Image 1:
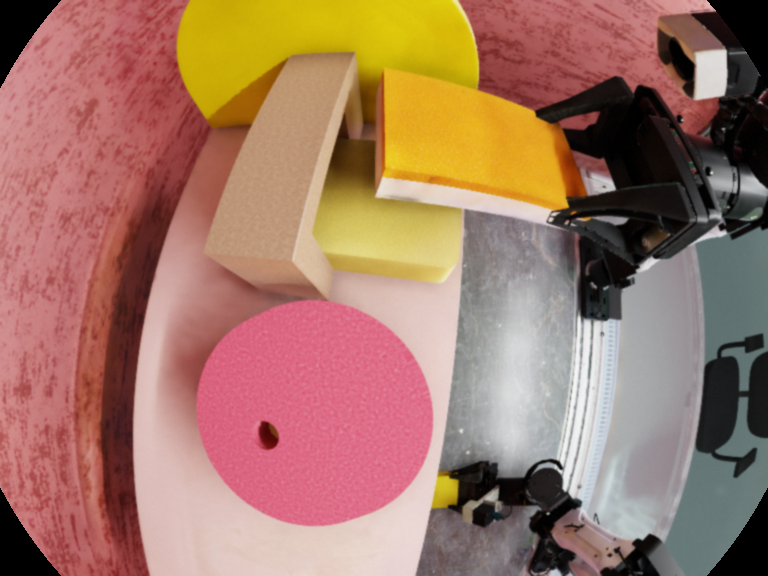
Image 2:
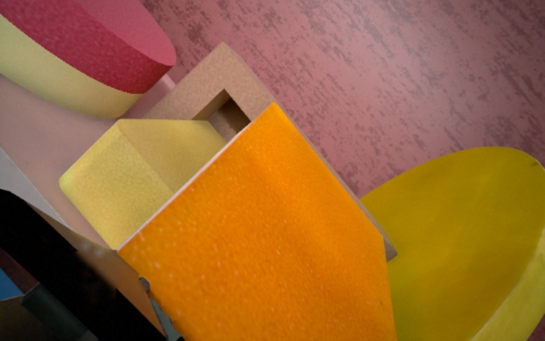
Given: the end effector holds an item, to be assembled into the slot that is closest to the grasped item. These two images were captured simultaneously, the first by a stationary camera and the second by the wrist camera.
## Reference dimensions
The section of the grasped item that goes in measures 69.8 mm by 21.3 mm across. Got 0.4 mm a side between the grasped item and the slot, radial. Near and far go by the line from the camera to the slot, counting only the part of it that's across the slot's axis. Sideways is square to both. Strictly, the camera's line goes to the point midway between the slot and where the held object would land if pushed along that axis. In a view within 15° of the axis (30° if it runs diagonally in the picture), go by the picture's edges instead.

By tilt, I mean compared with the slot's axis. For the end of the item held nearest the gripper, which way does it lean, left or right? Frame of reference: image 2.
left
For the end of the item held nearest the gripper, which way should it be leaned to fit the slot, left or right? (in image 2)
right
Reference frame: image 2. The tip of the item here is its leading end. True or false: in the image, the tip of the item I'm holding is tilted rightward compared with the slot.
True
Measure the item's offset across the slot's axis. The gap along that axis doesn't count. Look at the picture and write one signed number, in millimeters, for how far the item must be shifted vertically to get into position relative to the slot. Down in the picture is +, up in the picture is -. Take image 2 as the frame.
-6 mm
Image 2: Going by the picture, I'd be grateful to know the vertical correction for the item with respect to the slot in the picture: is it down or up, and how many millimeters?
Up, 6 mm
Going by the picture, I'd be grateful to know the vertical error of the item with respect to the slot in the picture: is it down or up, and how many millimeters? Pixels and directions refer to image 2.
Down, 6 mm
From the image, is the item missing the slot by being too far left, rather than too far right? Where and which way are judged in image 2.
No
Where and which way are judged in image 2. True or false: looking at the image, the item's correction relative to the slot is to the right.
False
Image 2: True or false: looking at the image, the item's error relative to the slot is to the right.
True
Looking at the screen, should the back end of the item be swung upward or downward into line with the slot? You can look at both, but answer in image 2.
upward
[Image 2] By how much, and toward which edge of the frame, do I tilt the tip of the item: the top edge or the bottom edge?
14° toward the bottom edge
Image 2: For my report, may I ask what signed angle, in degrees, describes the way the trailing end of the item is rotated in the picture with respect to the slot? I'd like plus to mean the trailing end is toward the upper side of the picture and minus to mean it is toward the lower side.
-14°
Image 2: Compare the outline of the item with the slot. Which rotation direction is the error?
Clockwise
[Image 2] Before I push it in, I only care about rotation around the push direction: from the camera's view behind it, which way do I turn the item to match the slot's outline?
Counterclockwise
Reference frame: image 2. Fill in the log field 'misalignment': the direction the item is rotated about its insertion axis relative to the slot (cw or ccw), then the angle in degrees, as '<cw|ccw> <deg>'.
cw 2
